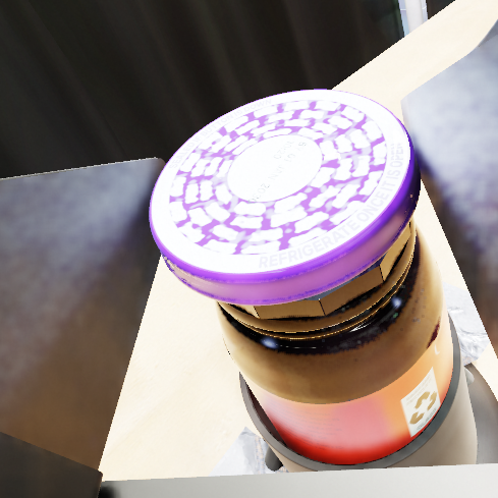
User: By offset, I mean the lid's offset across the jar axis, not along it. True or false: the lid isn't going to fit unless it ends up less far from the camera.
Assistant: False
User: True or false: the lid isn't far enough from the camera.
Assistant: True
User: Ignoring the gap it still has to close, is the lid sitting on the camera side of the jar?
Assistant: Yes
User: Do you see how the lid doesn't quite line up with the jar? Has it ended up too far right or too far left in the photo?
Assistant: It's ended up too far left.
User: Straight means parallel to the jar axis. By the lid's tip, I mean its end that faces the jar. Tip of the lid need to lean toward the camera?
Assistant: Yes
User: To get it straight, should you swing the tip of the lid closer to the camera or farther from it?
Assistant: closer
